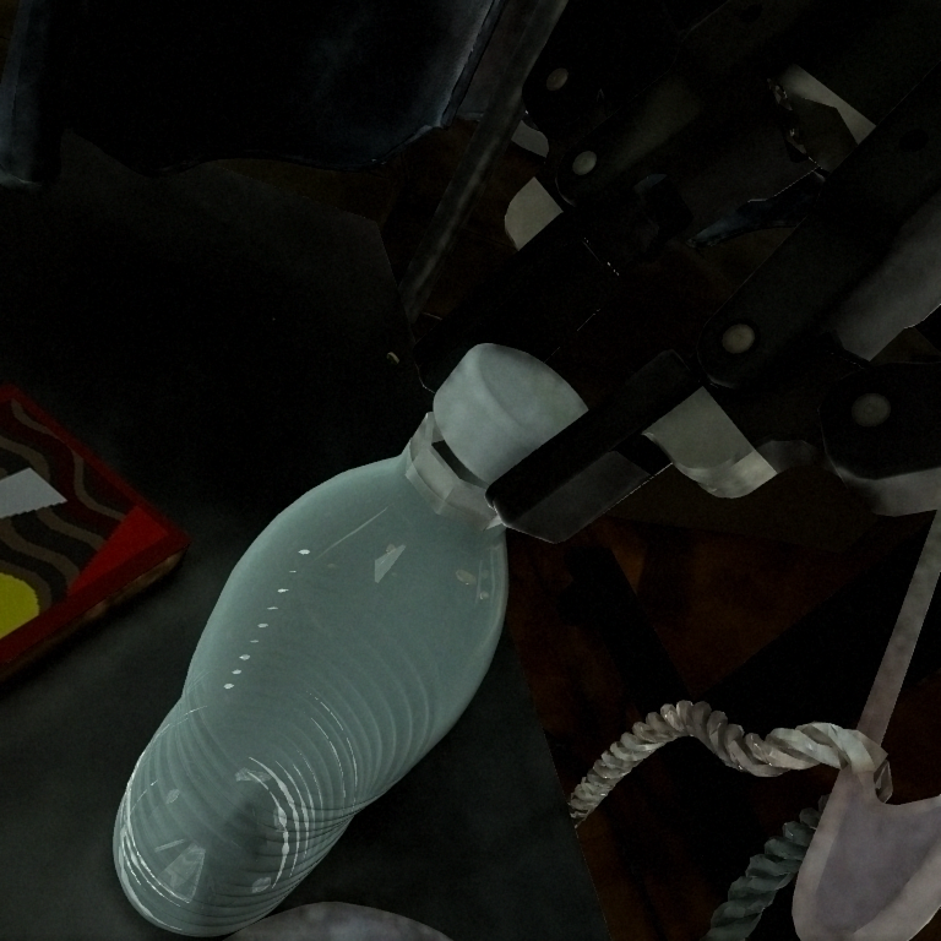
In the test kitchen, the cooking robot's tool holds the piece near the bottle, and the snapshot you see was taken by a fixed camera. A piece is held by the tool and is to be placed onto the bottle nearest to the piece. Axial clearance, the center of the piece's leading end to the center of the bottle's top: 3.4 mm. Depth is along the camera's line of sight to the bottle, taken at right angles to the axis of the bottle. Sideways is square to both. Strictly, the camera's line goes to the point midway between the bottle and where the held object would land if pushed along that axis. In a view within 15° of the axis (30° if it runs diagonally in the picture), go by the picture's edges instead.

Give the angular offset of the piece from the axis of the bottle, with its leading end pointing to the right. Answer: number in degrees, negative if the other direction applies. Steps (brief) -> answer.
Leading end at [500, 441]
10 mm back along its center line: [532, 404]
If it were straight, that would be at [527, 402]
The difference has a component of 5.4 px to the right
At about 5.64 px/mm, that's 5.4 / 5.64 = 1.0 mm
Its back end leans asin(1.0 / 10) = 6° that way, so its leading end points to the left
So: -6
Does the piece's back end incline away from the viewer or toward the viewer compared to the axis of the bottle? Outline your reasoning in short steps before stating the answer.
Leading end at [500, 441]
10 mm back along its center line: [532, 404]
If it were straight, that would be at [527, 402]
The difference has a component of 1.3 px away from the viewer
At about 2.72 px/mm, that's 1.3 / 2.72 = 0.5 mm
Its back end leans asin(0.5 / 10) = 3° that way, so its leading end points toward the viewer
So: away
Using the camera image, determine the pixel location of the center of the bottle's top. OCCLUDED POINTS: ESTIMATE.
[481, 450]
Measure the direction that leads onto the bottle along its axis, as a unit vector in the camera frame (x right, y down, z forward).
[-0.46, 0.67, 0.58]
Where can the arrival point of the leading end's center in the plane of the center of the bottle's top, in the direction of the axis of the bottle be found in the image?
[491, 454]
